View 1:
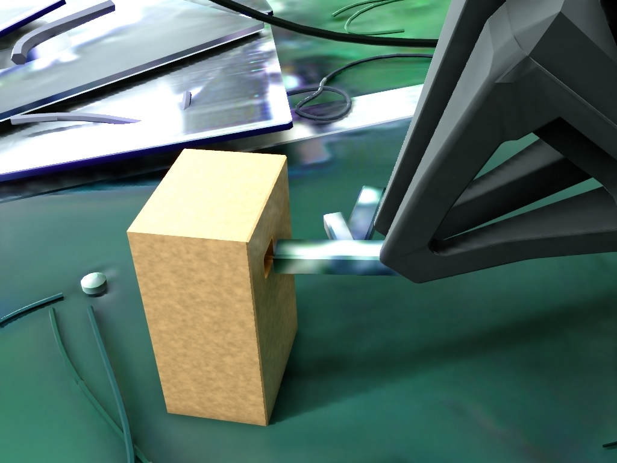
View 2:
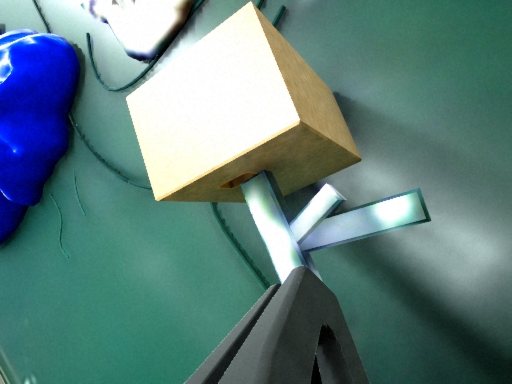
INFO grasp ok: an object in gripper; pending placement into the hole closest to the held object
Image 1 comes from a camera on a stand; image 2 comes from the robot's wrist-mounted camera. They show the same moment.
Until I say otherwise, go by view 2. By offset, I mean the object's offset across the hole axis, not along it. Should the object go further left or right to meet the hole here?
left
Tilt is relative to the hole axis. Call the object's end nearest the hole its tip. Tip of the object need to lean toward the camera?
Yes
